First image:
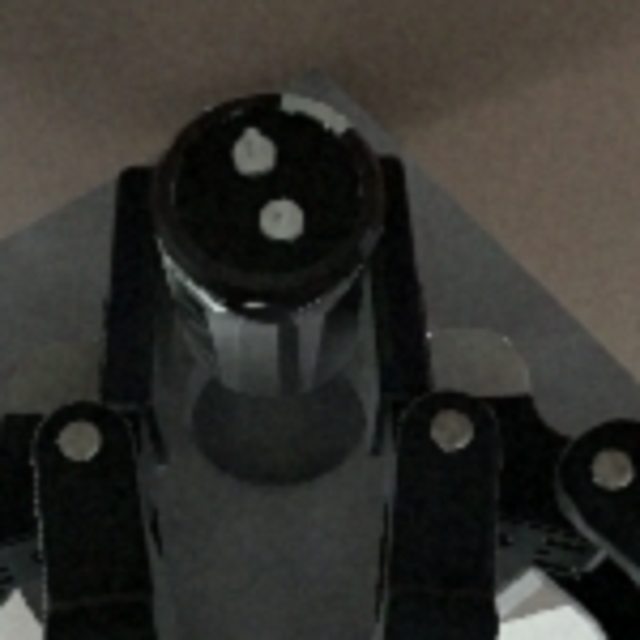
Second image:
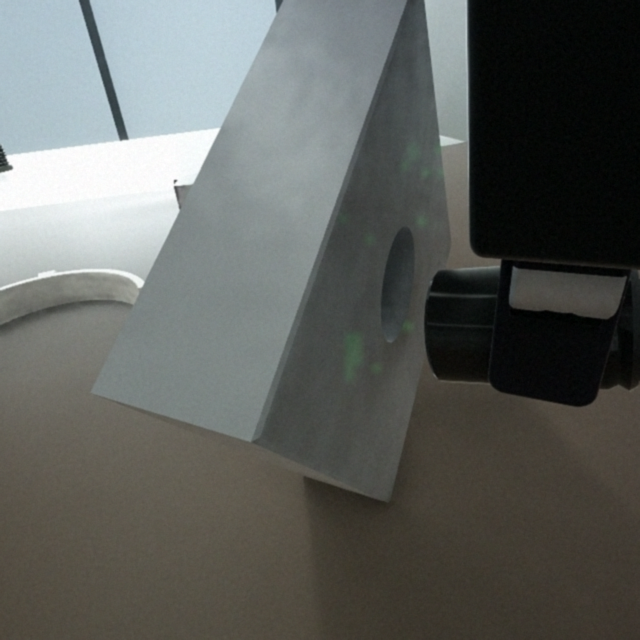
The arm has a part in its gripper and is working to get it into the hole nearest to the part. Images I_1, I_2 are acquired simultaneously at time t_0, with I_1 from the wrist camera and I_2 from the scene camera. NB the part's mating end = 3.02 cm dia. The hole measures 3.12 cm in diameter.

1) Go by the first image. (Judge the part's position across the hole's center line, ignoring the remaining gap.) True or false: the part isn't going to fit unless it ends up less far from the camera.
True
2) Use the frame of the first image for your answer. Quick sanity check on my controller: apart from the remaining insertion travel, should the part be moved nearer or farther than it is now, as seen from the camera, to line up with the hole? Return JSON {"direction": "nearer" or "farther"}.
{"direction": "nearer"}
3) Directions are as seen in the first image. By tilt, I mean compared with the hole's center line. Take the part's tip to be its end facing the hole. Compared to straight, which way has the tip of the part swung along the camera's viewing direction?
Away from the camera
